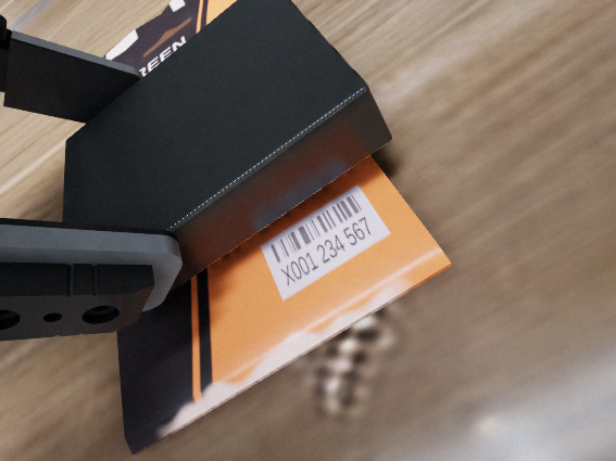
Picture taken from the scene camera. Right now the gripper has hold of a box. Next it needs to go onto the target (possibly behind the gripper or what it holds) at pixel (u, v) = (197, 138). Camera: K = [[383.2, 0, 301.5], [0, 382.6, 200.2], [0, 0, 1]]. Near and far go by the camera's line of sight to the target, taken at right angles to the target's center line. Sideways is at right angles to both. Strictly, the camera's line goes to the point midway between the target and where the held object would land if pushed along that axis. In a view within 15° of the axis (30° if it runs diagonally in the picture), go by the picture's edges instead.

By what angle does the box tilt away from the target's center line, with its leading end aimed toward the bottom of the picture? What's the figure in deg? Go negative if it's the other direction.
-1
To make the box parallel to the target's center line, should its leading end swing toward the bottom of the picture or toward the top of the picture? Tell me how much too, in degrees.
Down, 1°
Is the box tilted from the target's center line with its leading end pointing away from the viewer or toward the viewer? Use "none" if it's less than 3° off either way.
none
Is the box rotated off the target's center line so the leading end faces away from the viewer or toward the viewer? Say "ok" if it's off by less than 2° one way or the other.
ok
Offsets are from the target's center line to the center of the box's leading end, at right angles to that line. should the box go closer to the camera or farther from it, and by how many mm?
farther from the camera, 25 mm
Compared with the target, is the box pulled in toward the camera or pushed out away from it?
Pulled in
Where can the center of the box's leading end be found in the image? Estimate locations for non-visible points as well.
[219, 157]
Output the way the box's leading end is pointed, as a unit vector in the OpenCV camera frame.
[0.46, 0.45, 0.77]
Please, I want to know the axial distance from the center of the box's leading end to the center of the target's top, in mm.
7 mm
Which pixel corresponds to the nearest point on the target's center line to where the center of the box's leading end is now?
[184, 127]
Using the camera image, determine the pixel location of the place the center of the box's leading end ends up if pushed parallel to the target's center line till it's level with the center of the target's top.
[232, 168]
